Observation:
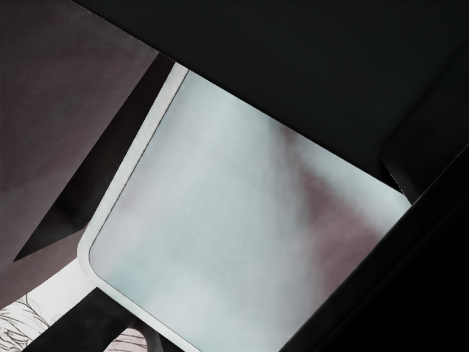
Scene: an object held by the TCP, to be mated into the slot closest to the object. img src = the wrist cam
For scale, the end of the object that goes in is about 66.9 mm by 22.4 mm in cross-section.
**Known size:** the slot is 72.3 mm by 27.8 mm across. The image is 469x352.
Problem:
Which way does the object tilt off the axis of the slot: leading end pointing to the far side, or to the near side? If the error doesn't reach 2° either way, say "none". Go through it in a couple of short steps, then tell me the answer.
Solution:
If it were straight, the object would be seen about 75° from end-on
It's seen about 76° from end-on
Its tail end leans 76 - 75 = 1° to the far side, so its leading end points to the near side
Answer: none
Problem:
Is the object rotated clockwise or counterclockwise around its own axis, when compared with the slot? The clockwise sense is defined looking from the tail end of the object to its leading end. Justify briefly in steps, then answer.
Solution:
Across its leading end, its midline runs from [96, 236] to [222, 9]
Matched to the slot, that would run from [88, 241] to [227, 11]
So it's rolled about 7° counterclockwise
Answer: counterclockwise
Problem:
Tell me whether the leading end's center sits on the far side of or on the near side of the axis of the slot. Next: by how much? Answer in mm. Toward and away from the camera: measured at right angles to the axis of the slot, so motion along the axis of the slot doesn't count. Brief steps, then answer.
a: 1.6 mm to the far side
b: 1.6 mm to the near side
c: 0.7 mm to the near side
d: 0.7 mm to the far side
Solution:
Leading end at [152, 135], slot at [138, 124]
Gap along the axis ≈ 3.4 mm
Pushed straight in, it lands at [141, 125]
Its miss has a component of 2.3 px to the far side
Scale that way ≈ 1.42 px/mm
Offset = 2.3 / 1.42 = 1.6 mm
Answer: a
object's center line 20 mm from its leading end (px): [227, 188]
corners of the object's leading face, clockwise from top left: [203, 7], [237, 11], [119, 219], [70, 255]
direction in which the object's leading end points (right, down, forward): [-0.82, -0.57, 0.06]
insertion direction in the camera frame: [-0.75, -0.65, 0.09]
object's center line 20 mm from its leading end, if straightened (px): [221, 196]
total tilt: 6°
